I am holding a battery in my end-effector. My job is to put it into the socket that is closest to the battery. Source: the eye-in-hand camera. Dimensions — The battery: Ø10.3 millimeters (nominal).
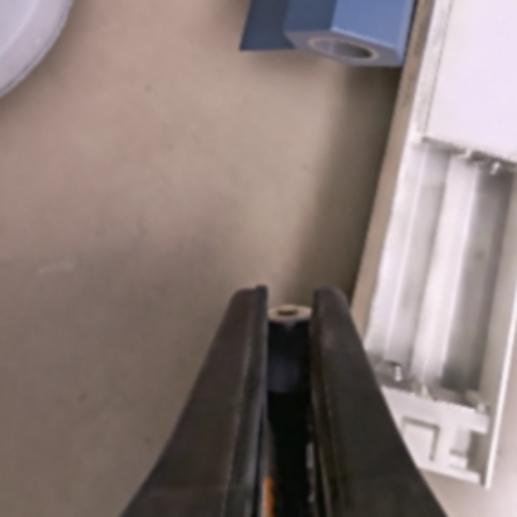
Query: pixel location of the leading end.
[287, 307]

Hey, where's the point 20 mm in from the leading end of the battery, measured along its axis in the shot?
[292, 431]

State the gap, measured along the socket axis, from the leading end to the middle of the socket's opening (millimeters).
50

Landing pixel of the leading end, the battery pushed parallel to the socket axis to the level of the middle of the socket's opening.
[343, 43]

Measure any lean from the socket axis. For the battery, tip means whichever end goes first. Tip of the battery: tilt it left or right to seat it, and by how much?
Right by 14.8°

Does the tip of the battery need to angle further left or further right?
Further right

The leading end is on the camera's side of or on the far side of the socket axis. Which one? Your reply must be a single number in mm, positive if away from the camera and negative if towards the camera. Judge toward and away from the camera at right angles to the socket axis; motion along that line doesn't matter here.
-5

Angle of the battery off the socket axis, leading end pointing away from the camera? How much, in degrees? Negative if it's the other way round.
-2.0

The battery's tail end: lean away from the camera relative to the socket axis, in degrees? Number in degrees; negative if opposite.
2.0

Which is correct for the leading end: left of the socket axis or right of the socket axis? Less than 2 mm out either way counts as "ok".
ok

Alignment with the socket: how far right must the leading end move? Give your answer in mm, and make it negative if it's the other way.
0
